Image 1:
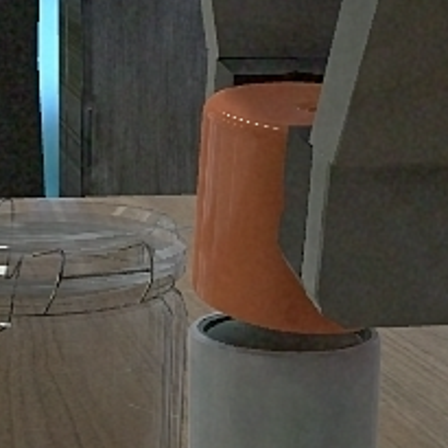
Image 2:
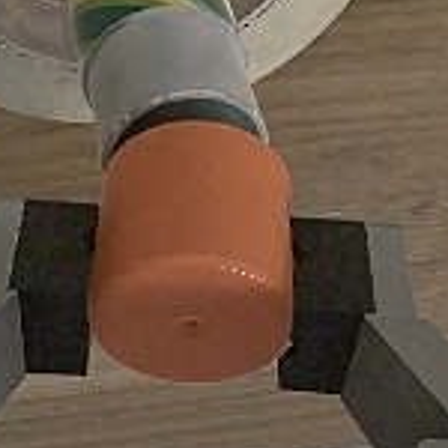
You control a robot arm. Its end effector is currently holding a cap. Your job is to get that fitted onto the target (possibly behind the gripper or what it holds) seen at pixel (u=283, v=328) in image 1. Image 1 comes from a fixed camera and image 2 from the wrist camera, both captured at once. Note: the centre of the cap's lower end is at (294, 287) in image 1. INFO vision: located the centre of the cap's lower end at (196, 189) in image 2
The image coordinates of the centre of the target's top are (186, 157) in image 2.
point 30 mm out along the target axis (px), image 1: (287, 95)
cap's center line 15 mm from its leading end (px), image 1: (305, 177)
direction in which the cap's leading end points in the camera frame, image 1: [-0.01, 0.93, 0.35]
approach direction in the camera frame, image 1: [0.02, 0.99, 0.15]
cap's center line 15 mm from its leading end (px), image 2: (193, 271)
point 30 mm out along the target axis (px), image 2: (229, 322)
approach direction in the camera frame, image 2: [-0.15, -0.70, 0.70]
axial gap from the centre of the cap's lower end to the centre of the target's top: 5.2 mm
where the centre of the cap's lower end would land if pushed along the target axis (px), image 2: (189, 164)
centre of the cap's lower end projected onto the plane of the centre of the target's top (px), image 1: (293, 327)
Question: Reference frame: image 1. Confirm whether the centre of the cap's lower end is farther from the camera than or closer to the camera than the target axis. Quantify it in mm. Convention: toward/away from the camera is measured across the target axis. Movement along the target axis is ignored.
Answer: 1.1 mm farther
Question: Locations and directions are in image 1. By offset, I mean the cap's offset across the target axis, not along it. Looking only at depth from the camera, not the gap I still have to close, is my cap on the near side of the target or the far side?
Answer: It's on the far side.
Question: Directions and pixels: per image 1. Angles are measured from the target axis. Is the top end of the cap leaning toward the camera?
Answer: Yes
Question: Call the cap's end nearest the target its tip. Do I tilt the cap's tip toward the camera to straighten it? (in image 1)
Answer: Yes.
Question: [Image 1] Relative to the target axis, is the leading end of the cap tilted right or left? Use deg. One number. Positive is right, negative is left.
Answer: -4
